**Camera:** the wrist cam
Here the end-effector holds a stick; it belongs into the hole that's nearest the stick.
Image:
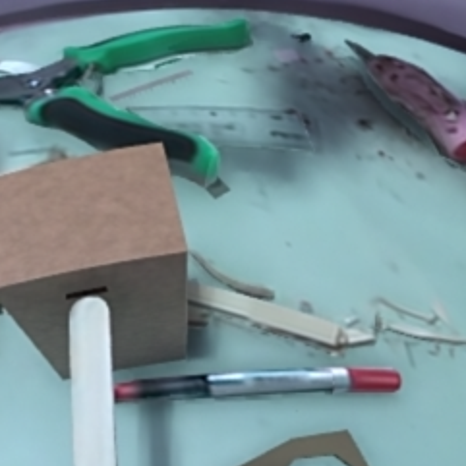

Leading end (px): (88, 298)
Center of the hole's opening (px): (85, 292)
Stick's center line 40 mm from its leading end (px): (94, 448)
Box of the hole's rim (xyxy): [63, 286, 108, 299]
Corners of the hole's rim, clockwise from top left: (63, 294), (106, 286), (108, 291), (66, 299)
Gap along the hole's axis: 5.8 mm
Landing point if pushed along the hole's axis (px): (85, 279)
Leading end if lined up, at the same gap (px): (88, 311)

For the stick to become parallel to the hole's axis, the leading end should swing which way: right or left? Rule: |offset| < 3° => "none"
Left

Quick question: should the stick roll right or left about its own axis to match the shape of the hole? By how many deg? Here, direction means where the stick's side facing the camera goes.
Right, 6°

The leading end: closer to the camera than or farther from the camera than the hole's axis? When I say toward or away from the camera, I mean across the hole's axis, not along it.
Closer
